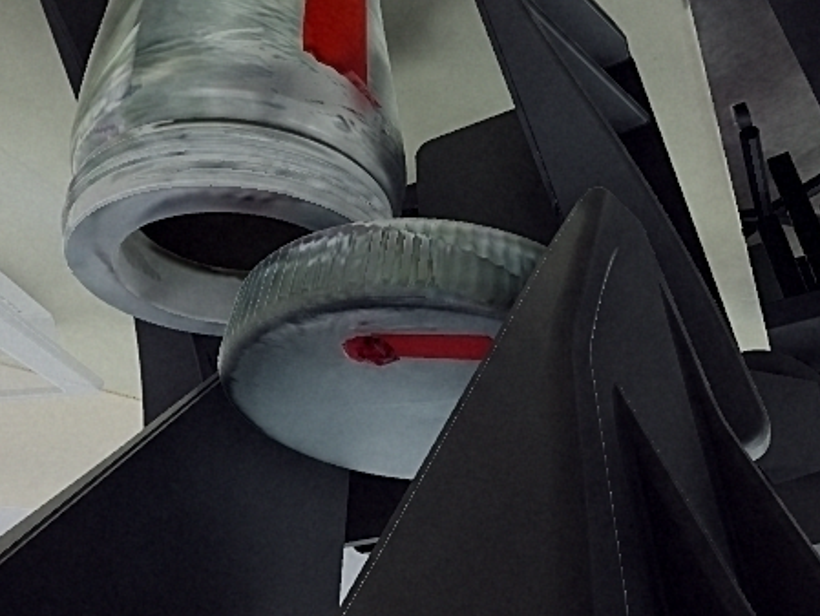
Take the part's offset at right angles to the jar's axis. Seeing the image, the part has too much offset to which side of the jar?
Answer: The right

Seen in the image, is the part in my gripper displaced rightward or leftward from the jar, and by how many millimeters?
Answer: Rightward, 27 mm

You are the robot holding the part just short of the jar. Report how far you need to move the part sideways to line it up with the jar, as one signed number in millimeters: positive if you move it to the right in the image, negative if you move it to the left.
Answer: -27 mm

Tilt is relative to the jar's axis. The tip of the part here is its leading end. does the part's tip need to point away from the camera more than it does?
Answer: no

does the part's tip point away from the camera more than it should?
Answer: yes

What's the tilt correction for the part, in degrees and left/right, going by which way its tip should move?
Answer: 9.6° left

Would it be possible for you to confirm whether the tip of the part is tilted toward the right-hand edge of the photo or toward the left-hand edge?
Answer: It is tilted toward the right-hand edge.

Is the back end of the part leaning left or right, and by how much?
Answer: Left, 9.6°
